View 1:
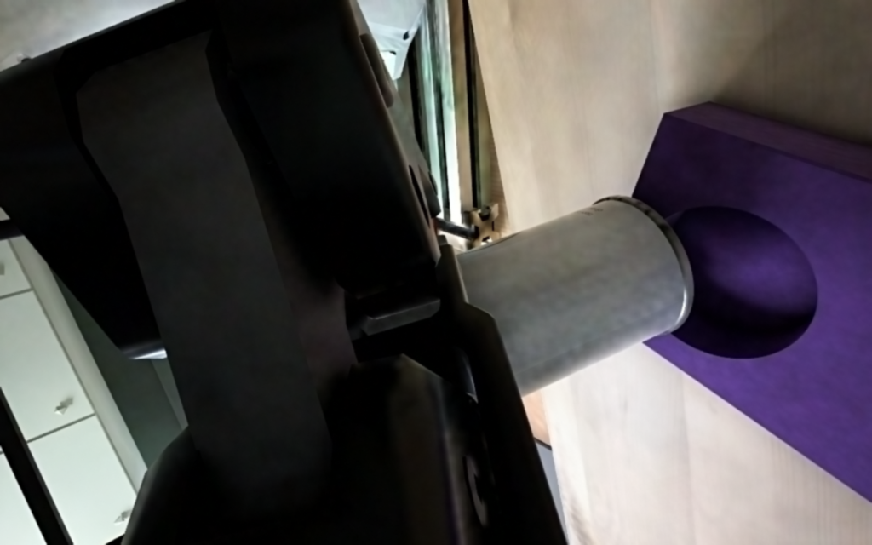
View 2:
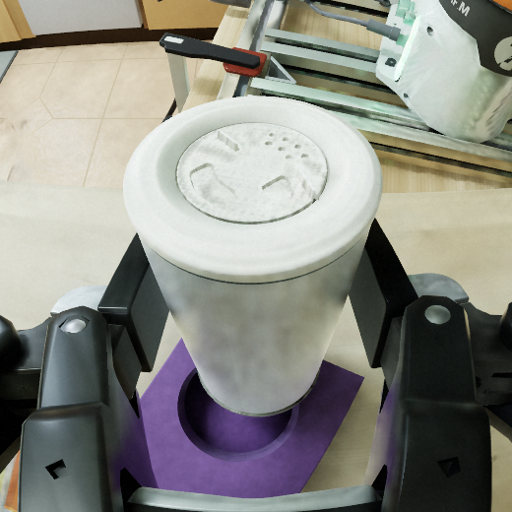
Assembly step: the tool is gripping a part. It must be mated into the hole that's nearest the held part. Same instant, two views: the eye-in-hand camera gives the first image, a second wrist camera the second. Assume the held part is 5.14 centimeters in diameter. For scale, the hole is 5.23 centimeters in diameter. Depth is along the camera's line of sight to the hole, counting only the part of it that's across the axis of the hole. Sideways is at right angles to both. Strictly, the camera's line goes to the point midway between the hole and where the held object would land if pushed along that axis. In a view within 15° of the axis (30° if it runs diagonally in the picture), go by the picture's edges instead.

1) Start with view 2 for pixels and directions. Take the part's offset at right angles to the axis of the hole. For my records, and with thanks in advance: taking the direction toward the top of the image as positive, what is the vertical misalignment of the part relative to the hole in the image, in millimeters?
+22 mm
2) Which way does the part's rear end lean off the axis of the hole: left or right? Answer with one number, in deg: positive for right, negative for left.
-3
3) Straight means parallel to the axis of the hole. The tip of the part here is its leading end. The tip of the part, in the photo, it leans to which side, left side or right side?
right
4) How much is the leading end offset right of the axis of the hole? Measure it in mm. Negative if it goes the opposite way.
9
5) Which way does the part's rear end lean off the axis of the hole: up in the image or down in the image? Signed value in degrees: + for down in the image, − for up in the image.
-17
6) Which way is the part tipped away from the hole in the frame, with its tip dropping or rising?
dropping
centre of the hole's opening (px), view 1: (713, 284)
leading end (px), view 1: (630, 265)
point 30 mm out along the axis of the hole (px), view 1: (664, 320)
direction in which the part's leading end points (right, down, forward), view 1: [0.91, -0.34, 0.22]
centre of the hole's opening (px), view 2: (238, 407)
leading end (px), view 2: (258, 359)
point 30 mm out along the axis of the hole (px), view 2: (237, 414)
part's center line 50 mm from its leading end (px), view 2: (257, 307)
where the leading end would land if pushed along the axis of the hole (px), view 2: (257, 360)
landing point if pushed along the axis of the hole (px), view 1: (645, 257)
